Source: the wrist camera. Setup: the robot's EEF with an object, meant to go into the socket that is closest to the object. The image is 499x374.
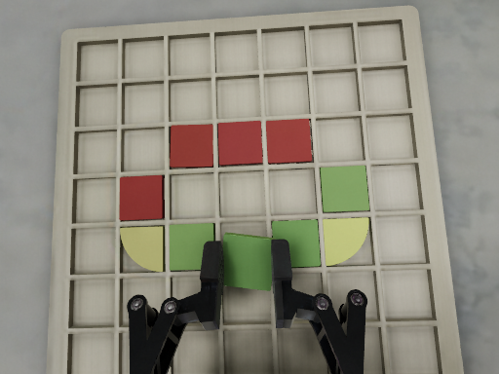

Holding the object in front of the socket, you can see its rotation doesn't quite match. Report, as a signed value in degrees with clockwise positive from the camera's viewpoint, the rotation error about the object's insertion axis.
+9 degrees
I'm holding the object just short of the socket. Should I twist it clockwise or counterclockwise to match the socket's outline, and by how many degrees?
Counterclockwise, 9 degrees.
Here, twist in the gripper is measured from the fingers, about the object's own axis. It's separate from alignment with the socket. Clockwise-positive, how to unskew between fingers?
-9°
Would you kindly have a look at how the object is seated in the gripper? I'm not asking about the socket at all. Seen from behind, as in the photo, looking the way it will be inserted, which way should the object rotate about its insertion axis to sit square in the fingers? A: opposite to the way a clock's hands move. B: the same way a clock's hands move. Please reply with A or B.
A
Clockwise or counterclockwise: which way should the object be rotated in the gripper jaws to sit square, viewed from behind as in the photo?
Counterclockwise
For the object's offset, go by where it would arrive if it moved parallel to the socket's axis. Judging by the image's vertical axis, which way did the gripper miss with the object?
Down
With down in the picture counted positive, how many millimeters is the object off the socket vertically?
5.3 mm
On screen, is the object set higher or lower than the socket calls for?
lower
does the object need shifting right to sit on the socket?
no
